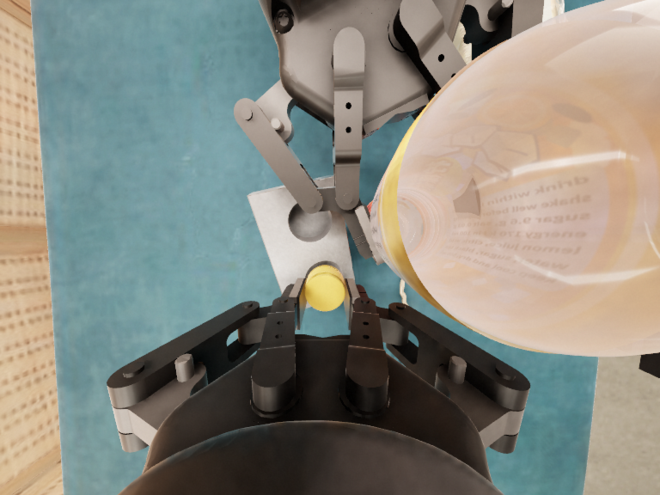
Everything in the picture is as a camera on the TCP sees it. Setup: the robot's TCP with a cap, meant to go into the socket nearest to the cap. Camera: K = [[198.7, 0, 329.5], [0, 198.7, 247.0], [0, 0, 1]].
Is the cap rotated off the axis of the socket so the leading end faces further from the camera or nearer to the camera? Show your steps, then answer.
Leading end at [325, 283]
20 mm back along its center line: [325, 292]
If it were straight, that would be at [330, 297]
The difference has a component of 5.5 px nearer to the camera
At about 1.15 px/mm, that's 5.5 / 1.15 = 4.8 mm
Its back end leans asin(4.8 / 20) = 14° that way, so its leading end points further from the camera
Final answer: further

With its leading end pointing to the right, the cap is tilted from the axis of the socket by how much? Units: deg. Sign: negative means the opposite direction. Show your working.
Leading end at [325, 283]
20 mm back along its center line: [325, 292]
If it were straight, that would be at [330, 297]
The difference has a component of 3.5 px to the left
At about 1.39 px/mm, that's 3.5 / 1.39 = 2.5 mm
Its back end leans asin(2.5 / 20) = 7° that way, so its leading end points to the right
Final answer: +7

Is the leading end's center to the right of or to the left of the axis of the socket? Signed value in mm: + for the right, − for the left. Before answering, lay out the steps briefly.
Leading end at [325, 283], socket at [324, 278]
Gap along the axis ≈ 7.7 mm
Pushed straight in, it lands at [323, 278]
Its miss has a component of 0.7 px to the left
Scale that way ≈ 1.18 px/mm
Offset = 0.7 / 1.18 = 0.6 mm
Final answer: -0.6
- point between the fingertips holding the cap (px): [325, 293]
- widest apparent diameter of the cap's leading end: 37 px
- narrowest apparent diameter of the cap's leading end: 35 px
